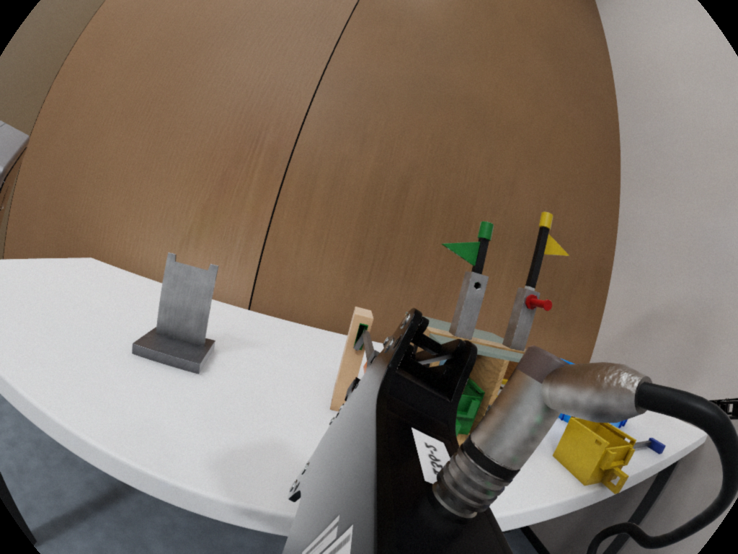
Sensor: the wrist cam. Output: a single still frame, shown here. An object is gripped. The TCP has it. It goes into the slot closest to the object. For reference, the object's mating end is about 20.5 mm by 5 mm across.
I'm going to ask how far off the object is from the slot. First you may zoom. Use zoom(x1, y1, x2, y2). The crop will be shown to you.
zoom(310, 290, 410, 390)
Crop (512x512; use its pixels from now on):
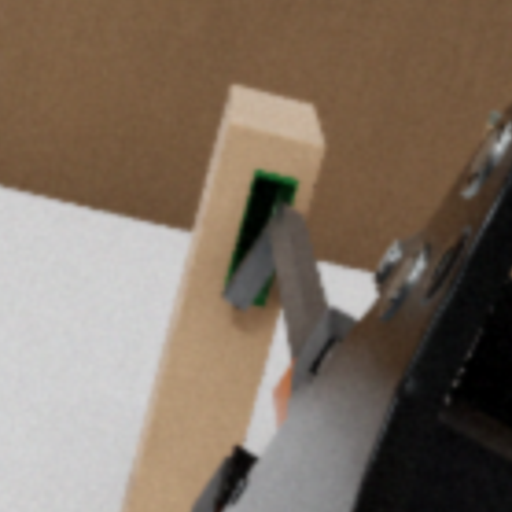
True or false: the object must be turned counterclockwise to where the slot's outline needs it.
True
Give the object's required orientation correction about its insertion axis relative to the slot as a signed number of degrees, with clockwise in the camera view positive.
-18.2°
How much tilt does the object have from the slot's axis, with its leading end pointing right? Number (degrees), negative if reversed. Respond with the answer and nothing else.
-1.0
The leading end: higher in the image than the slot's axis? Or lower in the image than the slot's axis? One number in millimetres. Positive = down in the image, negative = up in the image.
2.2
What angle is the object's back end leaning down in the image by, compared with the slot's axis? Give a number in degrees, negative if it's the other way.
-0.2
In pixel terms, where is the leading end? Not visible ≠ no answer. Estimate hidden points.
(263, 253)
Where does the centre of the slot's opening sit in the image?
(260, 239)
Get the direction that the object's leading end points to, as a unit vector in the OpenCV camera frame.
[-0.06, -0.03, 1.00]
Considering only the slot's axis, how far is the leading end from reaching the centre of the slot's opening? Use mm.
Unclear when looking along the axis: probably 0 to 16 mm. A side view would help.
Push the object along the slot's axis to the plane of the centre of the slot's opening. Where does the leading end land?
(262, 250)
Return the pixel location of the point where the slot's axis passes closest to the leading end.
(260, 242)
